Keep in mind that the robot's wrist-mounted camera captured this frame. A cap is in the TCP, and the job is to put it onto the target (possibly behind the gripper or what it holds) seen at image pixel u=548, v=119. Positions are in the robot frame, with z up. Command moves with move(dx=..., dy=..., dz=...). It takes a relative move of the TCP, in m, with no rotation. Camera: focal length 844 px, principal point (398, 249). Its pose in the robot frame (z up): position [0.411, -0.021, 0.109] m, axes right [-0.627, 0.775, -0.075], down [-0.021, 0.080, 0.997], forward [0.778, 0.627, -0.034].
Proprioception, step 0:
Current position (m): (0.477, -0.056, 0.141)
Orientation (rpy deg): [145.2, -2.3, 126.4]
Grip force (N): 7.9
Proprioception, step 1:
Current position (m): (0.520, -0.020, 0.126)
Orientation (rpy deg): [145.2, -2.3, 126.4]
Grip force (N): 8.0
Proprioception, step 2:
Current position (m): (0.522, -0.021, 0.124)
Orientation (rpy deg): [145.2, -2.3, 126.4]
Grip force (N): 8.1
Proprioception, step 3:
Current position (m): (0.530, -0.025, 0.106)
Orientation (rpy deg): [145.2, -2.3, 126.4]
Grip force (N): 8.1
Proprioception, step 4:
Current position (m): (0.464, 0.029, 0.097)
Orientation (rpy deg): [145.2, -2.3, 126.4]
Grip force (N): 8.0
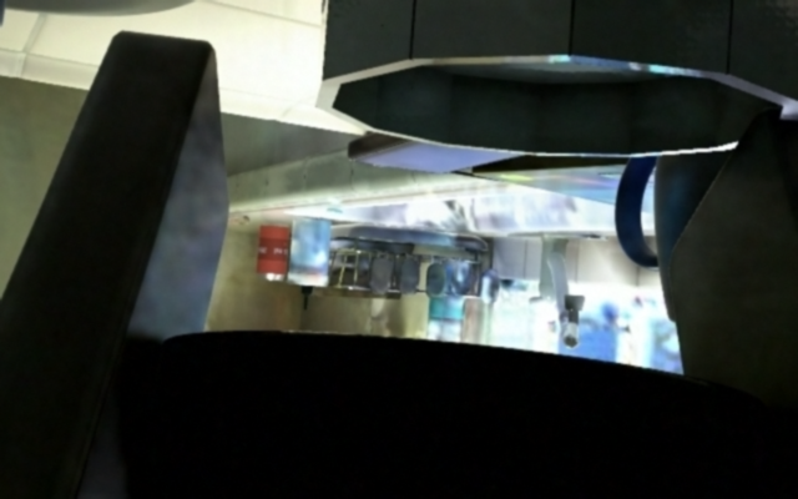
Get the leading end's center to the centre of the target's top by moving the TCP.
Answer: move(dx=-0.002, dy=0.007, dz=-0.021)
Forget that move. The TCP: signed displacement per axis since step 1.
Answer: (-0.056, 0.049, -0.029)
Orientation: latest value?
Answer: [145.2, -2.3, 126.4]
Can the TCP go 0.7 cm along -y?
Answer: move(dx=0.000, dy=-0.007, dz=0.000)
